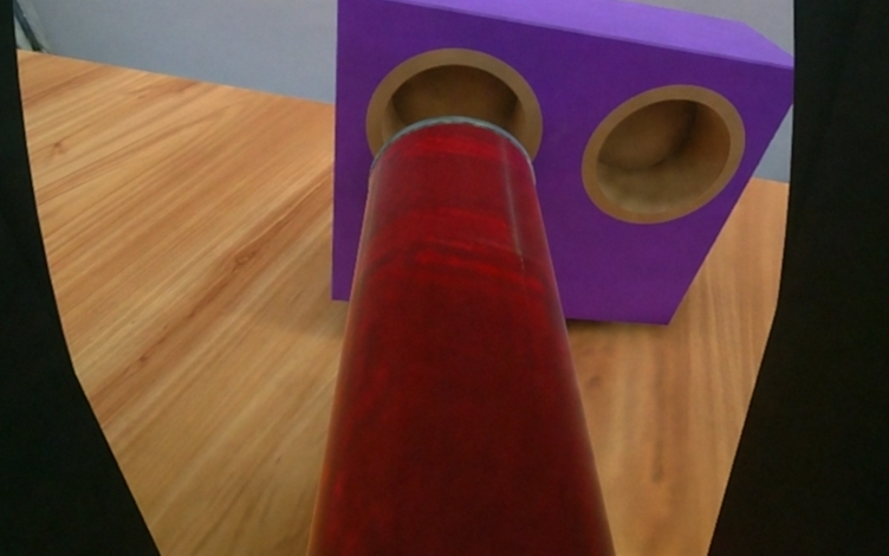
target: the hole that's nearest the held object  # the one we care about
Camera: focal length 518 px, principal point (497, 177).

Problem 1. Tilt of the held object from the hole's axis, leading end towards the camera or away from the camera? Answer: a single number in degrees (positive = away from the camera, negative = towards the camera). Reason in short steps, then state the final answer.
Leading end at (453, 185)
50 mm back along its center line: (457, 369)
If it were straight, that would be at (453, 357)
The difference has a component of 12.6 px away from the camera
At about 3.65 px/mm, that's 12.6 / 3.65 = 3.5 mm
Its tail end leans asin(3.5 / 50) = 4° that way, so its leading end points towards the camera
Answer: -4

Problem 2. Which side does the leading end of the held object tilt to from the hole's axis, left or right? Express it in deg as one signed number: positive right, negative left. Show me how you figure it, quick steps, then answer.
Leading end at (453, 185)
50 mm back along its center line: (457, 369)
If it were straight, that would be at (453, 357)
The difference has a component of 4.3 px right
At about 5.9 px/mm, that's 4.3 / 5.9 = 0.7 mm
Its tail end leans asin(0.7 / 50) = 1° that way, so its leading end points left
Answer: -1

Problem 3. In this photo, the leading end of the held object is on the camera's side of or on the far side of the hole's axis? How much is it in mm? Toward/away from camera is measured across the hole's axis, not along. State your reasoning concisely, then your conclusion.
Leading end at (453, 185), hole at (455, 132)
Gap along the axis ≈ 24.5 mm
Pushed straight in, it lands at (453, 135)
Its miss has a component of 2.7 px away from the camera
Scale that way ≈ 3.05 px/mm
Offset = 2.7 / 3.05 = 0.9 mm
Answer: 0.9 mm to the far side

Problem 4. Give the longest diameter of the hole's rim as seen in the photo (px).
145

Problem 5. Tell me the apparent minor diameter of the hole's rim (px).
126

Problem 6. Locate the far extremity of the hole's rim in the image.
(455, 191)

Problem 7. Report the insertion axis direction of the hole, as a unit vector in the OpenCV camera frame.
[-0.07, -0.57, 0.82]

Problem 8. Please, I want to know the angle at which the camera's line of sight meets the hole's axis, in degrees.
30
